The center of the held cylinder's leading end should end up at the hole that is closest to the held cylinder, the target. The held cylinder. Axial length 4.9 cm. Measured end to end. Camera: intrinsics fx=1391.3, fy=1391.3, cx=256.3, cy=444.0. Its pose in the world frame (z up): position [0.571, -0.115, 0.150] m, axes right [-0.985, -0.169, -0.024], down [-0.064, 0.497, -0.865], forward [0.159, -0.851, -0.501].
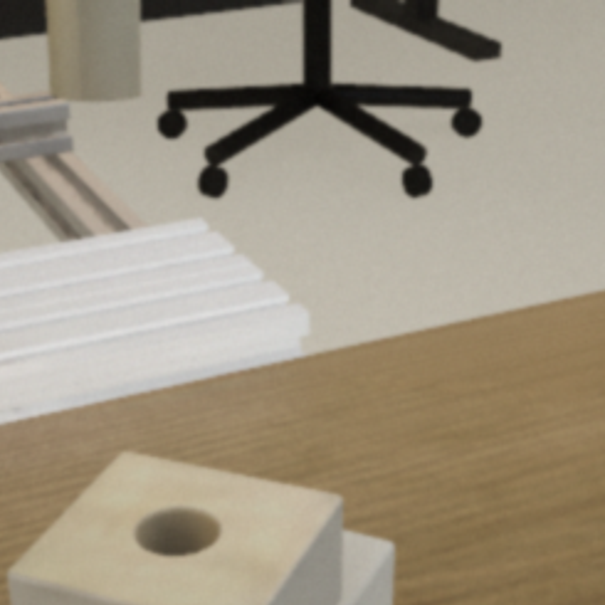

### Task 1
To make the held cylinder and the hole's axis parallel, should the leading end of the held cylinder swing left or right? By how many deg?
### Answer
right, 3°
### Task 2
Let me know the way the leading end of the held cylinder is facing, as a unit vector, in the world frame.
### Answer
[0.01, 0.13, -0.99]
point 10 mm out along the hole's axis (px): (172, 455)
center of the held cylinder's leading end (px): (96, 94)
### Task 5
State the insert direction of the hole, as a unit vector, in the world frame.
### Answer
[0.00, 0.00, -1.00]
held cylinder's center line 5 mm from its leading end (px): (94, 40)
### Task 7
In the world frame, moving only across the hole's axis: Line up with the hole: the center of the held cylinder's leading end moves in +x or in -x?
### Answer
-x
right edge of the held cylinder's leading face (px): (141, 94)
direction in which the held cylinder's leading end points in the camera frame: [-0.01, 0.92, 0.39]
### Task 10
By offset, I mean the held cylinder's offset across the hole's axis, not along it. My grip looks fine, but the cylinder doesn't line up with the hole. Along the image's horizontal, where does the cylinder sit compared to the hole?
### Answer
To the left of it.
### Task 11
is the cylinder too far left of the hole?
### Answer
yes
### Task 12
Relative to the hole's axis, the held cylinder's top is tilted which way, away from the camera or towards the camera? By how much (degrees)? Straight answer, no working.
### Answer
away, 7°
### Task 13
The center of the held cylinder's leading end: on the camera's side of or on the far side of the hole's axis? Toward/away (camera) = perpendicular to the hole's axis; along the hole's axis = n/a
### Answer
camera's side
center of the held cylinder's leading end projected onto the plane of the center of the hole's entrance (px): (132, 538)
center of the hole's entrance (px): (177, 530)
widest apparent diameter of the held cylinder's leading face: 91 px
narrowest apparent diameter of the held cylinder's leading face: 14 px
